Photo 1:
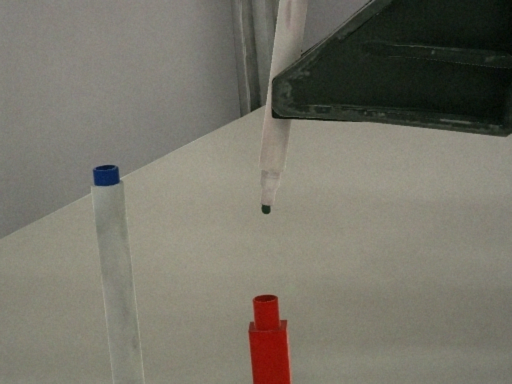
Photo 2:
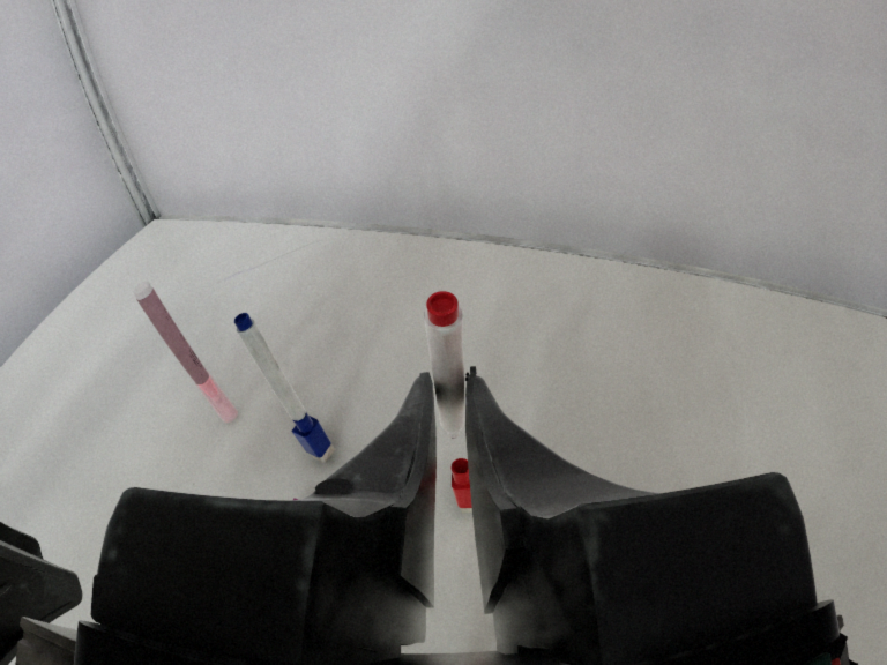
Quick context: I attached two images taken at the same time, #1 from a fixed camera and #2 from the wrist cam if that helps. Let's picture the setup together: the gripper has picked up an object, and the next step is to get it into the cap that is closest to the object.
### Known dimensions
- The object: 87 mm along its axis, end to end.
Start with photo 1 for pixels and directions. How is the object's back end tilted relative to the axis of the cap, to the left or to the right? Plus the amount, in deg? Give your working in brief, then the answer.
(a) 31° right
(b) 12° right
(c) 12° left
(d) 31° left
Leading end at (265, 214)
50 mm back along its center line: (284, 69)
If it were straight, that would be at (253, 70)
The difference has a component of 31.5 px to the right
At about 2.98 px/mm, that's 31.5 / 2.98 = 10.6 mm
Its back end leans asin(10.6 / 50) = 12° that way, so its leading end points to the left
So: b
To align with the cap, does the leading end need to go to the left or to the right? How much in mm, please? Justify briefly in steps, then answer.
Leading end at (265, 214), cap at (265, 298)
Gap along the axis ≈ 30.0 mm
Pushed straight in, it lands at (272, 297)
Its miss has a component of 7.4 px to the right
Scale that way ≈ 2.88 px/mm
Offset = 7.4 / 2.88 = 2.6 mm
So: Left, 2.6 mm
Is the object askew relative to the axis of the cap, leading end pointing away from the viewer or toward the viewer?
Toward
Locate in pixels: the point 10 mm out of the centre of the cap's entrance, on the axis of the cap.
(262, 270)
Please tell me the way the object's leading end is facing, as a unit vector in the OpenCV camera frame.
[-0.13, 0.98, 0.17]
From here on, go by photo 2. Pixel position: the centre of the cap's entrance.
(460, 466)
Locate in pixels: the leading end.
(453, 435)
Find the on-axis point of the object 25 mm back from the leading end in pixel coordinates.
(451, 410)
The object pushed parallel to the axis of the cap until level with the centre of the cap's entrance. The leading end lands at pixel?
(462, 471)
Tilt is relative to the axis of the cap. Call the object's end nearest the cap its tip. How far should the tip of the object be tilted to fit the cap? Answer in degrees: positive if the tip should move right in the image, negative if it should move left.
+3°
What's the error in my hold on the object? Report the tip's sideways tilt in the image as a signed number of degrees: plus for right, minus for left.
-3°
